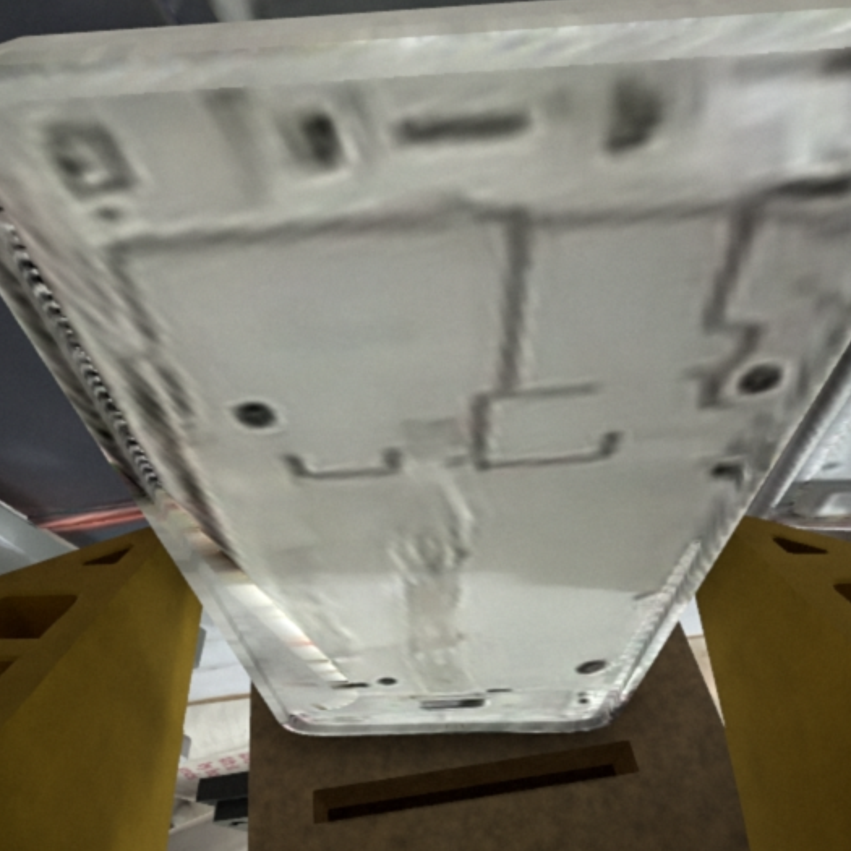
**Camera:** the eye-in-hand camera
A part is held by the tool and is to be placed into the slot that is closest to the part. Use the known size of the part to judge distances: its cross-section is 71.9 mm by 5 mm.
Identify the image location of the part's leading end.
(446, 721)

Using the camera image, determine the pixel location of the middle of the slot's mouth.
(474, 781)

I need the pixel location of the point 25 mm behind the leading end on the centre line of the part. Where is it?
(445, 683)

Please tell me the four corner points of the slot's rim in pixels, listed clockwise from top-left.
(312, 790), (629, 739), (639, 771), (313, 824)

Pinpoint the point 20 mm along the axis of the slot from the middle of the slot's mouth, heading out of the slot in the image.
(476, 759)

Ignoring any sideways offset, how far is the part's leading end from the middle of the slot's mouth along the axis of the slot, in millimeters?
Hard to tell when looking along the axis: roughly 4 to 22 mm. A look from the side would settle it.

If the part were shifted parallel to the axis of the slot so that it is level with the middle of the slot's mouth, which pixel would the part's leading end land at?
(447, 733)

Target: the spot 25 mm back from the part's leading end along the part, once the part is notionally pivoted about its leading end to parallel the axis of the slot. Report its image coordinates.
(444, 684)

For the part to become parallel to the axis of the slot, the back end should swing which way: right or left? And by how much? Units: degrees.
1° left

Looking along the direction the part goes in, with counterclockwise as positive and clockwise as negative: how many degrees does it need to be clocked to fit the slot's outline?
7°

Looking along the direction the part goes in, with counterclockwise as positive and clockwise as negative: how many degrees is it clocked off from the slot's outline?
-7°

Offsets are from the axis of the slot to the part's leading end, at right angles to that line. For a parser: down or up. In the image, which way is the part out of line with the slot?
up

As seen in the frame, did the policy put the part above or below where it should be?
Above

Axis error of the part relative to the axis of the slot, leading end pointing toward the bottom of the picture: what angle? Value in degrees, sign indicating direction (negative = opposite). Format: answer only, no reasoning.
1
